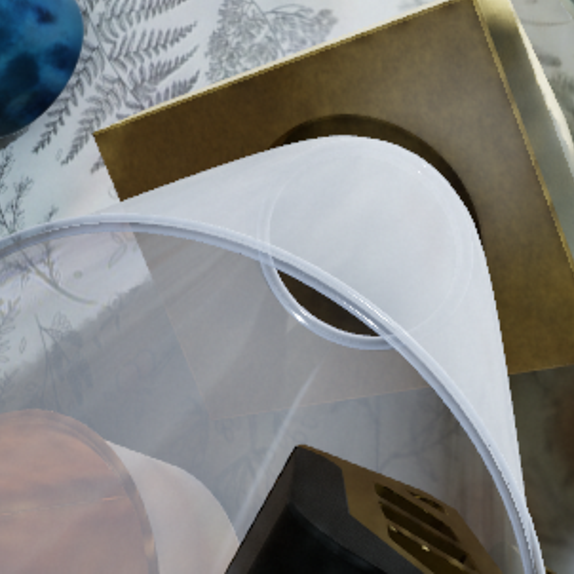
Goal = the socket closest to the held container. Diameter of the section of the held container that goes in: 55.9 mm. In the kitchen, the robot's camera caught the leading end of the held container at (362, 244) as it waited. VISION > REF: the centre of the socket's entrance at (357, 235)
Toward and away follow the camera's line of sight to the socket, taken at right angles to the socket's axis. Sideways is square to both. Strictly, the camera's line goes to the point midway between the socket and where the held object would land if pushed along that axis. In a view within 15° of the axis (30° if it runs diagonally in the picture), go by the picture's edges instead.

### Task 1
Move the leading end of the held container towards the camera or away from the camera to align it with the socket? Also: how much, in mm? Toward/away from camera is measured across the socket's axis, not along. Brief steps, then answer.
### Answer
Leading end at (362, 244), socket at (357, 235)
Gap along the axis ≈ 8.5 mm
Pushed straight in, it lands at (374, 229)
Its miss has a component of 16.2 px towards the camera
Scale that way ≈ 3.73 px/mm
Offset = 16.2 / 3.73 = 4.3 mm
Answer: Away, 4.3 mm

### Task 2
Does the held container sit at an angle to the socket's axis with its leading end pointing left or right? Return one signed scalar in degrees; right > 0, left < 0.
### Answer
-4

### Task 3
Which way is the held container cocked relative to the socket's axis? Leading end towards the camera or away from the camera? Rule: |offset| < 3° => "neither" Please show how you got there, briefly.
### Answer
If it were straight, the held container would be seen about 31° from end-on
It's seen about 26° from end-on
Its rear end leans 31 - 26 = 5° towards the camera, so its leading end points away from the camera
Answer: Away
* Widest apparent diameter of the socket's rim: 254 px
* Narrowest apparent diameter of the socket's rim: 217 px
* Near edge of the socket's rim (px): (432, 147)
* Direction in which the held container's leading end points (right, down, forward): [0.27, -0.19, 0.94]
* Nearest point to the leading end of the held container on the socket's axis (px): (344, 250)
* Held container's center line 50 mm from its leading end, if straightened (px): (263, 362)
